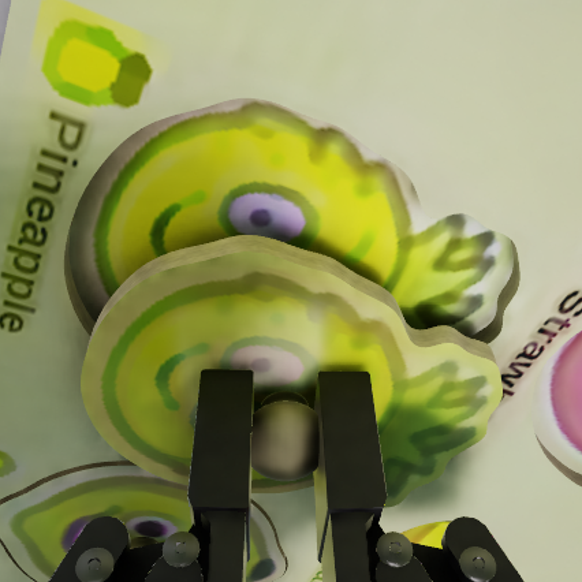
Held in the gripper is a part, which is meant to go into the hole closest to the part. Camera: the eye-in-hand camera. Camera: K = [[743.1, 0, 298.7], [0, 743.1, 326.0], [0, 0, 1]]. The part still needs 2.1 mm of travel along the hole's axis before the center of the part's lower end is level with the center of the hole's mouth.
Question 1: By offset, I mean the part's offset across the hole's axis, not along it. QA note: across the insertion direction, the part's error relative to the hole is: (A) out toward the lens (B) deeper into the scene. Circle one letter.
B
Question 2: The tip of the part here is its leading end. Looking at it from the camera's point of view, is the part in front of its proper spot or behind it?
behind
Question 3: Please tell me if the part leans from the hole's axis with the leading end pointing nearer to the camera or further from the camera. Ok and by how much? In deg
Nearer, 1.0°
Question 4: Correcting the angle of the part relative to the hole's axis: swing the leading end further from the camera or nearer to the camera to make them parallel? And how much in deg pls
Further, 1.0°
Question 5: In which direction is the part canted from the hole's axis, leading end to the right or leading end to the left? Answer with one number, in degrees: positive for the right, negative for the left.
0.9
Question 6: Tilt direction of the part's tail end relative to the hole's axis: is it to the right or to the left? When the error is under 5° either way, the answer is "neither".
neither
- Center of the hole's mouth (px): (294, 294)
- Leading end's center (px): (293, 387)
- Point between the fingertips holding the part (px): (284, 403)
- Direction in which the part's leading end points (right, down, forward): [-0.03, -0.65, 0.75]
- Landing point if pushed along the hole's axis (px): (293, 378)
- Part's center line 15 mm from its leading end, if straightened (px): (298, 462)
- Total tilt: 1.4°
